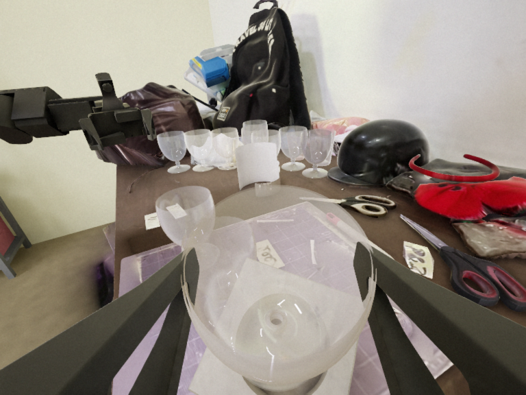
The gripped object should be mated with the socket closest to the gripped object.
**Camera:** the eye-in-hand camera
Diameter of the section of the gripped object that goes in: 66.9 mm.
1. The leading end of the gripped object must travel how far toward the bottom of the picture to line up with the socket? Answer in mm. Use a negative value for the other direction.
6.7

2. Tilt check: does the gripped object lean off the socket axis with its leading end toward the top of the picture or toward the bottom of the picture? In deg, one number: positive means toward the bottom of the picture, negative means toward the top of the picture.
9

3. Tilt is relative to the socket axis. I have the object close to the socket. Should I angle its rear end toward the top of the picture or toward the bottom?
Bottom

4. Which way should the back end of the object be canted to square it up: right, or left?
It should be canted left.

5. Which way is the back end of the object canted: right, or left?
It's canted right.

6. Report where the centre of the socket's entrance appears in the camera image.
[281, 342]

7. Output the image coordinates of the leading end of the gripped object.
[276, 330]

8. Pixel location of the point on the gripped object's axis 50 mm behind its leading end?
[276, 304]

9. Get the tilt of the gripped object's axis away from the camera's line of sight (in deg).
15°

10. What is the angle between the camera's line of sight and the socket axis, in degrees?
5°

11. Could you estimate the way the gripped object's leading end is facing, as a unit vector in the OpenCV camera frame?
[0.04, 0.68, 0.73]

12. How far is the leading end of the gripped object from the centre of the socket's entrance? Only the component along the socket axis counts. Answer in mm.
Hard to tell when looking along the axis: probably 4 to 26 mm. A side view would settle it.

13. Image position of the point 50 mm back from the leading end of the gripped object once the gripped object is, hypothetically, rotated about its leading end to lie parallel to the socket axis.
[269, 320]

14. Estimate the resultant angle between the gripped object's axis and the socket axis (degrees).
10°
